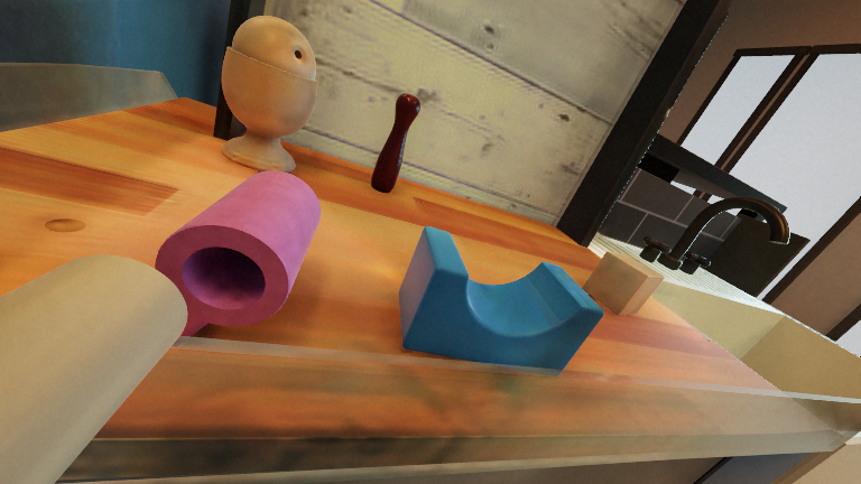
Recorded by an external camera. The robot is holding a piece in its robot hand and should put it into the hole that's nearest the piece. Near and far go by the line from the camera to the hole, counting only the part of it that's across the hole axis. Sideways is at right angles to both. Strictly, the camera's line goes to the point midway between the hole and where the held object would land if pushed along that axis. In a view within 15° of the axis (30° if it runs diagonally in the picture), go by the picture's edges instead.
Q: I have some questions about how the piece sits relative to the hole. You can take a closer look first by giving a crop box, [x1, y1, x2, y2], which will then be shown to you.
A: [0, 20, 430, 450]
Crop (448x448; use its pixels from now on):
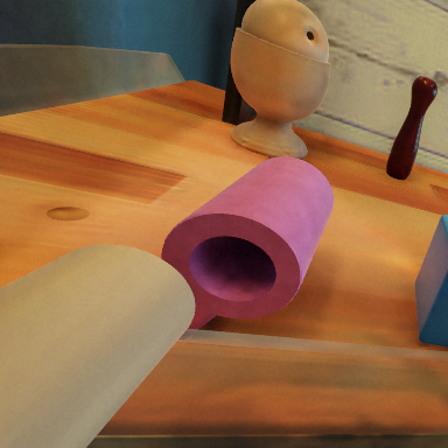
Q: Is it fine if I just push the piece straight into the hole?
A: No. Swing the piece's rear end 2.3° right and 2.5° away from the camera, pivoting on its leading end. Shift the piece 8.3 mm right and 8.9 mm away from the camera. Then slide it straight in.
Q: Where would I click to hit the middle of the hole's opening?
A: (234, 270)
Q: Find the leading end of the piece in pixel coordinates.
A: (129, 296)
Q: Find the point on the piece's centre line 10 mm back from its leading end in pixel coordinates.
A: (53, 356)
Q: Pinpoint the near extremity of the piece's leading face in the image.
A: (164, 257)
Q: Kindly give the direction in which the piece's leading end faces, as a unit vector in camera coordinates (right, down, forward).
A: [-0.15, -0.39, 0.91]
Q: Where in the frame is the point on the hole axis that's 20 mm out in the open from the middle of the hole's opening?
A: (177, 342)
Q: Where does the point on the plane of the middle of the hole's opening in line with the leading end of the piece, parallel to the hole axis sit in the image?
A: (220, 216)
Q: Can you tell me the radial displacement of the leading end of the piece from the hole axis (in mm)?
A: 12.2 mm
